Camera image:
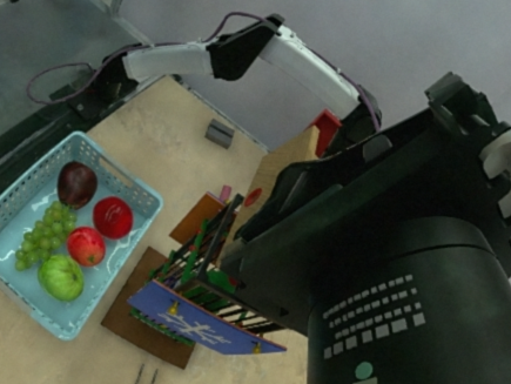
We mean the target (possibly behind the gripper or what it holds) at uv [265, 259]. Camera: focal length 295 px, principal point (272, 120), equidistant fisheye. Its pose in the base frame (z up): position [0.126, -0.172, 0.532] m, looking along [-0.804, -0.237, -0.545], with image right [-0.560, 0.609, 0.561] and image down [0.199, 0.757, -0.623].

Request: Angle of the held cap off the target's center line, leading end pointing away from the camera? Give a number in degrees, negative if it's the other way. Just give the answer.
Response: -7.3
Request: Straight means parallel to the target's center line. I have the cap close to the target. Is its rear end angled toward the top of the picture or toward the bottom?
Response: Bottom
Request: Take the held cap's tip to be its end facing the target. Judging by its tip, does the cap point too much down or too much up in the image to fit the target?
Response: up
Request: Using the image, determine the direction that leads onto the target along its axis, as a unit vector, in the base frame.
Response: [0.00, 0.00, -1.00]
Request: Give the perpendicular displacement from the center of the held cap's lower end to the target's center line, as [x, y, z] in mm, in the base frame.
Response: [-0.2, 0.7, 0.0]
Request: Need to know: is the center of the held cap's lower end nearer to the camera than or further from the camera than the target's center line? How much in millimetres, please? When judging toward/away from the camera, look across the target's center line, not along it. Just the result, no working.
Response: Nearer, 0.4 mm
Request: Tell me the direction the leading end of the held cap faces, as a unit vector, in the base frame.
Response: [0.09, -0.17, -0.98]
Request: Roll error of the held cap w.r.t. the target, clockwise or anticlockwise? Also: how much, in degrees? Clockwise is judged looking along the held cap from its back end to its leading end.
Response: Anticlockwise, 0.1°
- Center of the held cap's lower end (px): (291, 244)
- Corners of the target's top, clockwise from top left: (237, 191), (315, 242), (297, 329), (195, 279)
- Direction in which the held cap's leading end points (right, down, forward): [-0.71, 0.50, 0.50]
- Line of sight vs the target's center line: 38.7°
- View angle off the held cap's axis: 52.2°
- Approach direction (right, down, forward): [-0.56, 0.62, 0.55]
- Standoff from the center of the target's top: 37.7 mm
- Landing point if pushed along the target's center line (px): (265, 259)
